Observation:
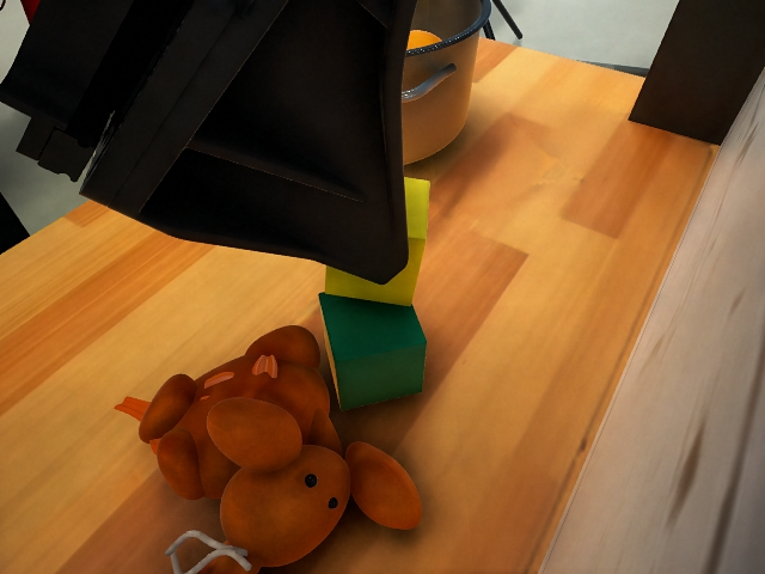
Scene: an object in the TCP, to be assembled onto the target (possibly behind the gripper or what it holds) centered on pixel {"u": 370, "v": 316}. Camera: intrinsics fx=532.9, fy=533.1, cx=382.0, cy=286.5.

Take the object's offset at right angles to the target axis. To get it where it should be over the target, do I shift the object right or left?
left

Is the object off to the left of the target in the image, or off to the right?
It's off to the right.

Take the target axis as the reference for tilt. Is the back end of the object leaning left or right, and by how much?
Right, 7°

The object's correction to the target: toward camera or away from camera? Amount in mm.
Toward camera, 18.0 mm.

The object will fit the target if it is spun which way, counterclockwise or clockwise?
counterclockwise

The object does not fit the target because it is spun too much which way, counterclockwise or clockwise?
clockwise
